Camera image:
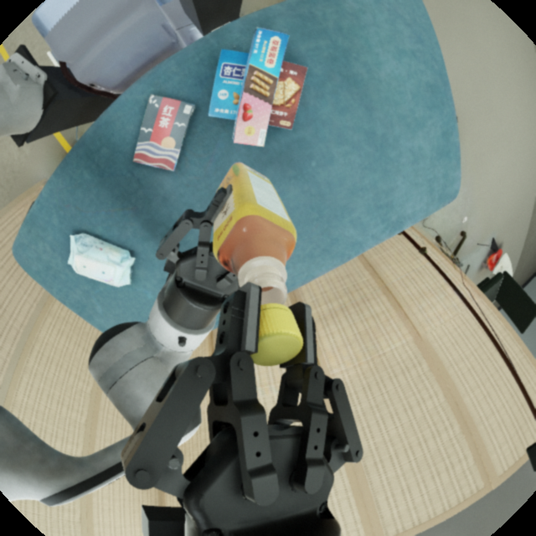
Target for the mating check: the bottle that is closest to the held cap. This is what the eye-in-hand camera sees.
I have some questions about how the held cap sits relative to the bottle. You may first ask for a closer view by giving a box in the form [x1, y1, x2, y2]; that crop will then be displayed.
[210, 270, 320, 380]
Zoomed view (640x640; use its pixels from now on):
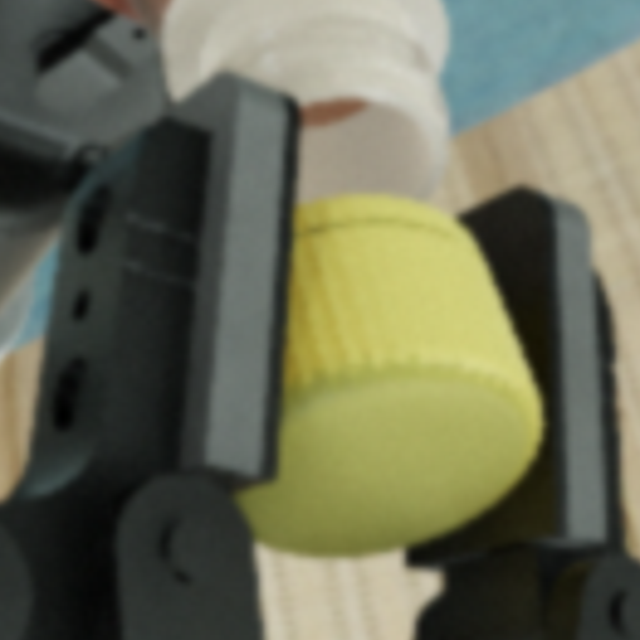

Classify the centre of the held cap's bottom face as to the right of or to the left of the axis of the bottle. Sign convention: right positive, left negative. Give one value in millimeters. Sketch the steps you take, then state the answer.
Leading end at (332, 304), bottle at (333, 172)
Gap along the axis ≈ 16.4 mm
Pushed straight on, it lands at (307, 185)
Its miss has a component of 28.4 px left
Scale that way ≈ 9.4 px/mm
Offset = 28.4 / 9.4 = 3.0 mm
So: -3.0

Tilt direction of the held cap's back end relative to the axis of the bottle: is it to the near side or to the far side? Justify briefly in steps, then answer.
Leading end at (332, 304)
20 mm back along its center line: (381, 462)
If it were straight, that would be at (369, 473)
The difference has a component of 7.1 px to the near side
At about 5.49 px/mm, that's 7.1 / 5.49 = 1.3 mm
Its back end leans asin(1.3 / 20) = 4° that way, so its leading end points to the far side
So: near side

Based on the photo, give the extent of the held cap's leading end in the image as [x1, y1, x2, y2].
[177, 189, 481, 402]

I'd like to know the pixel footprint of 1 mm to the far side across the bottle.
6.3

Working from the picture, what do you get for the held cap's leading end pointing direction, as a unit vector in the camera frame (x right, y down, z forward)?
[-0.22, -0.56, 0.80]
